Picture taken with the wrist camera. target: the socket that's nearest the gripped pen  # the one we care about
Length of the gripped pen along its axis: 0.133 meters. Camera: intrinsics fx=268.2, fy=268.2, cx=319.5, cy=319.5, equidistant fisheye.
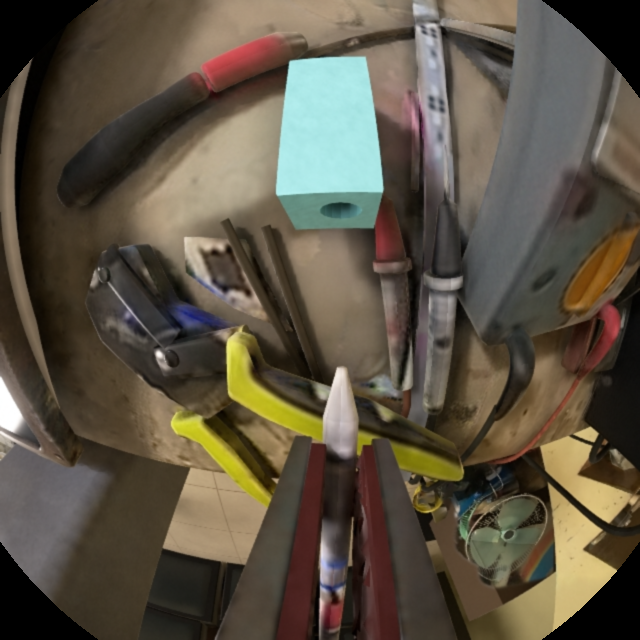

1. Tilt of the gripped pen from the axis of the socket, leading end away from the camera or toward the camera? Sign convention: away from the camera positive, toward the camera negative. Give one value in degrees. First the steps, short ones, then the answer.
Leading end at (341, 366)
50 mm back along its center line: (334, 551)
If it were straight, that would be at (335, 548)
The difference has a component of 3.3 px toward the camera
At about 2.53 px/mm, that's 3.3 / 2.53 = 1.3 mm
Its rear end leans asin(1.3 / 50) = 1° that way, so its leading end points away from the camera
Answer: +1
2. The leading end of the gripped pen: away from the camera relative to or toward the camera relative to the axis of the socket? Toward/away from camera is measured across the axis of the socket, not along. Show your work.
Leading end at (341, 366), socket at (340, 210)
Gap along the axis ≈ 34.9 mm
Pushed straight in, it lands at (341, 201)
Its miss has a component of 9.8 px toward the camera
Scale that way ≈ 1.87 px/mm
Offset = 9.8 / 1.87 = 5.2 mm
Answer: Toward
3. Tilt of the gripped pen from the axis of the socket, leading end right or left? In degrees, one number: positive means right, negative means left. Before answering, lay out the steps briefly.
Leading end at (341, 366)
50 mm back along its center line: (334, 551)
If it were straight, that would be at (335, 548)
The difference has a component of 0.8 px left
At about 3.87 px/mm, that's 0.8 / 3.87 = 0.2 mm
Its rear end leans asin(0.2 / 50) = 0° that way
Answer: 0
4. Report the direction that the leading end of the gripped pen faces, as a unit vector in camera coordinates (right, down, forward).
[0.01, -1.00, 0.05]
